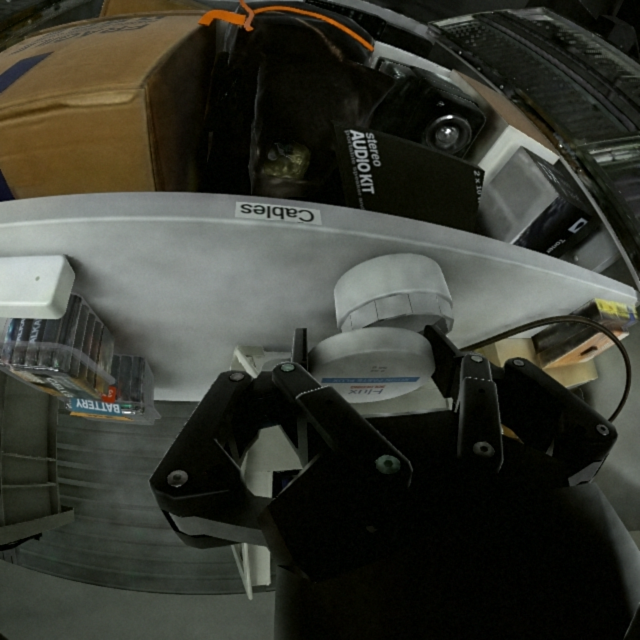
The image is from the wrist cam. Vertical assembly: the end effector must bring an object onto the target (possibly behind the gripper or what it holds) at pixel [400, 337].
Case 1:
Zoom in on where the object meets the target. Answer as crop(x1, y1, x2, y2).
crop(190, 180, 540, 530)
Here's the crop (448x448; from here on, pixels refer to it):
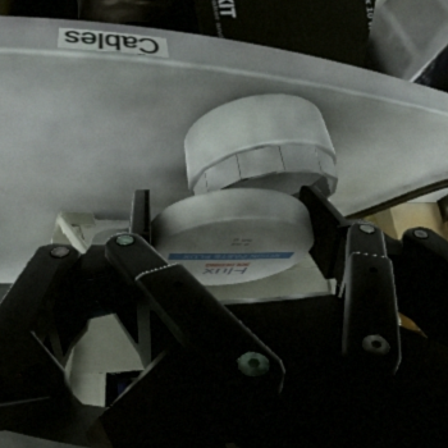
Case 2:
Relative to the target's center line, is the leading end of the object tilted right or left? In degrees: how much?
1° right
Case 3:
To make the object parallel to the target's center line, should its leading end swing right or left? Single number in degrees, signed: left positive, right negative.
1
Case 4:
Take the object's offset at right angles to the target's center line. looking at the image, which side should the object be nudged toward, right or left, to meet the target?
right
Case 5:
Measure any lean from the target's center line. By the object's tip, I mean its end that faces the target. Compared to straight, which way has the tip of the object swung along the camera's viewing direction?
Away from the camera
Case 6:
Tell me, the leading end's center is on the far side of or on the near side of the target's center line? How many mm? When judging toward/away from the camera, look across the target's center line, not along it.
1.0 mm to the far side
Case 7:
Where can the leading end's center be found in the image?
[228, 229]
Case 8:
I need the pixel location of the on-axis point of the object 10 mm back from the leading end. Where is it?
[231, 252]
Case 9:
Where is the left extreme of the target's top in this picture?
[198, 215]
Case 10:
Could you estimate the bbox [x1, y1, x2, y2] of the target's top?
[198, 169, 337, 225]
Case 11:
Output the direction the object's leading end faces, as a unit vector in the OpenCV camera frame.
[-0.04, -0.83, 0.55]
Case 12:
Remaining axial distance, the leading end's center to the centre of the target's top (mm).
7.8 mm
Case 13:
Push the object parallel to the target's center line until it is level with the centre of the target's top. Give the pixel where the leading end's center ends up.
[225, 210]
